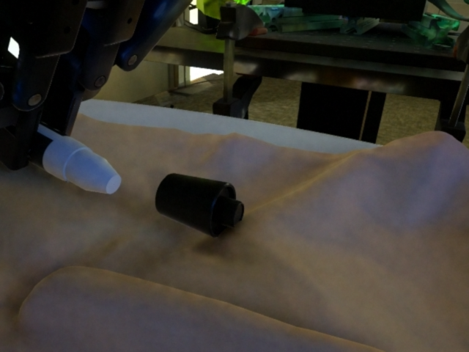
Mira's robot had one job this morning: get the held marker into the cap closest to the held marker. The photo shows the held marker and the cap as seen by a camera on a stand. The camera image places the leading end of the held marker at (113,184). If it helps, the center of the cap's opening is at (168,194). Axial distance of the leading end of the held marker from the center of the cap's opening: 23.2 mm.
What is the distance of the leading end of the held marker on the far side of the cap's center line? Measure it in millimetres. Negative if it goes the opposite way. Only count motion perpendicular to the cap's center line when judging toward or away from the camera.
-1.7
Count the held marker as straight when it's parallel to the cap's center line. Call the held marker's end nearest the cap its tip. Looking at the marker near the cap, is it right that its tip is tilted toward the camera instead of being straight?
No
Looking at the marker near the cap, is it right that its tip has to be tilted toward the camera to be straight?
Yes
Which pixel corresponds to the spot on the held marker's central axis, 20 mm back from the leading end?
(75,163)
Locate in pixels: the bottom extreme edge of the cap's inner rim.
(161,213)
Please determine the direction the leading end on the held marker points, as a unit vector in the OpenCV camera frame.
[0.86, 0.41, -0.31]
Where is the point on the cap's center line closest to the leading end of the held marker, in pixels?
(118,179)
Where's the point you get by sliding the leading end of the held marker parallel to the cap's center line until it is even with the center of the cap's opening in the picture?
(163,199)
